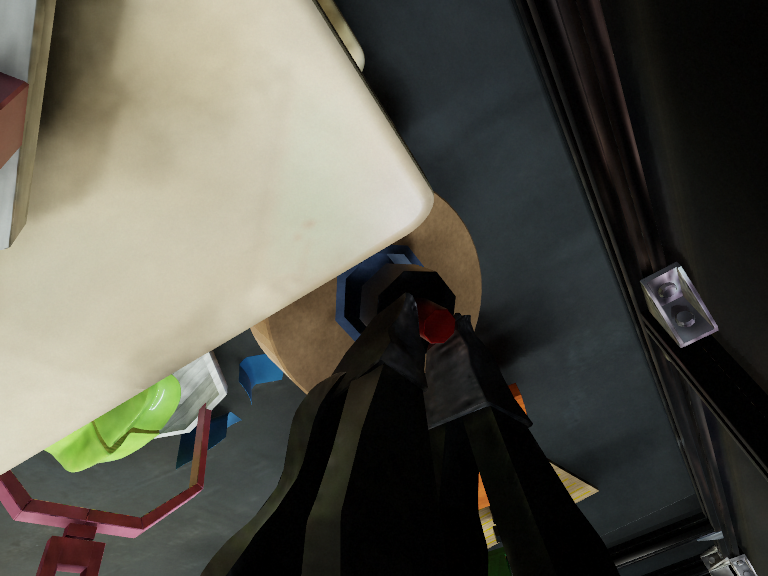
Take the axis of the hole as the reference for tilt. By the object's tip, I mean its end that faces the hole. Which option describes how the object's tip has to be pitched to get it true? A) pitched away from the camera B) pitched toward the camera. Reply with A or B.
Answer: B
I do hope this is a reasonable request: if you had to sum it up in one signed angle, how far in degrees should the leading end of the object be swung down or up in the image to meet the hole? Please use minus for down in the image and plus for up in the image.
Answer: -6°
